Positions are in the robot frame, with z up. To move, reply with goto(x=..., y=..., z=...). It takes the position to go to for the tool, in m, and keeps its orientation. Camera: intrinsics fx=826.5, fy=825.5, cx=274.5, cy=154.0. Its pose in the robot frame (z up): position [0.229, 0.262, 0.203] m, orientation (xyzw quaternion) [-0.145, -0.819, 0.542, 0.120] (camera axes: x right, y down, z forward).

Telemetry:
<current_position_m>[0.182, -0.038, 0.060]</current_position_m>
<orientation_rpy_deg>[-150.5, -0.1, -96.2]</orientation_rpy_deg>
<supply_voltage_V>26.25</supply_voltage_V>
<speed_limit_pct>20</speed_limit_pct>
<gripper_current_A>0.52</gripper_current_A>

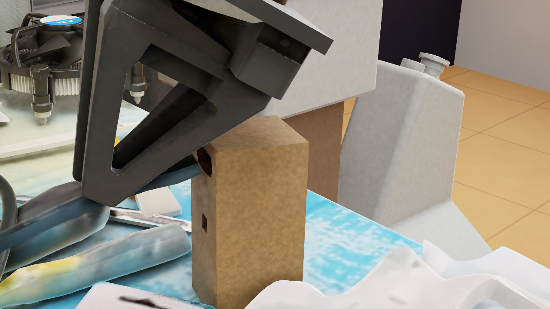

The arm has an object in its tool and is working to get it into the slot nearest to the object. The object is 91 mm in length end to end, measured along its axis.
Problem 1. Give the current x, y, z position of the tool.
[0.182, -0.038, 0.060]
